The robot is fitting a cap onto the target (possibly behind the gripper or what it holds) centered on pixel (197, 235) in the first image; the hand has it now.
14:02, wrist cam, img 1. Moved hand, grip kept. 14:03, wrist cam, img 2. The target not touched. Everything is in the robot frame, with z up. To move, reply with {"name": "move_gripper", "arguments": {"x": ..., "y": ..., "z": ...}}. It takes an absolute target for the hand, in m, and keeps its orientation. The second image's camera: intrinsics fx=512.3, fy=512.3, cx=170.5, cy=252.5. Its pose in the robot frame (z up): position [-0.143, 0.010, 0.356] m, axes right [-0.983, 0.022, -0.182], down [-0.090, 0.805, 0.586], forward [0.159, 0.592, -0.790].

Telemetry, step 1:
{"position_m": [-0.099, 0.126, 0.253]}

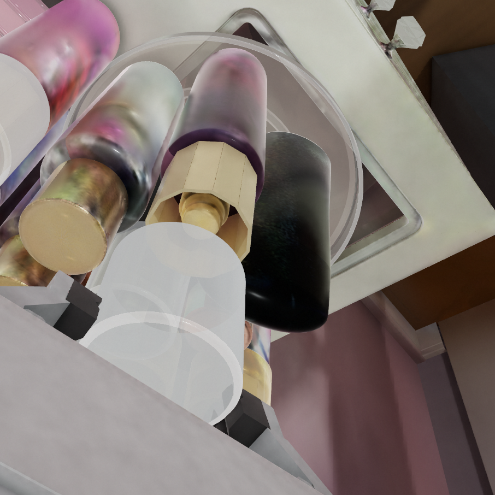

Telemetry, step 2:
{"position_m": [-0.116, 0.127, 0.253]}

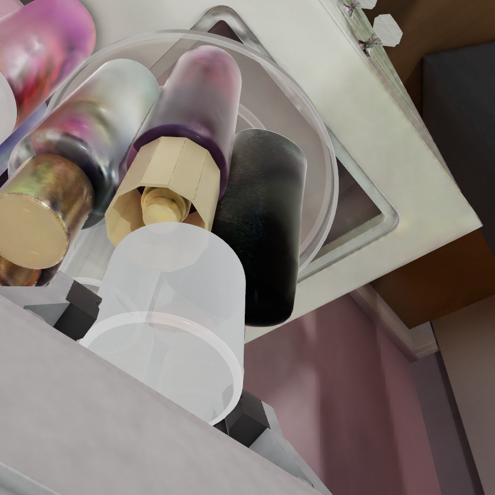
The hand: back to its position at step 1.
{"name": "move_gripper", "arguments": {"x": -0.099, "y": 0.126, "z": 0.253}}
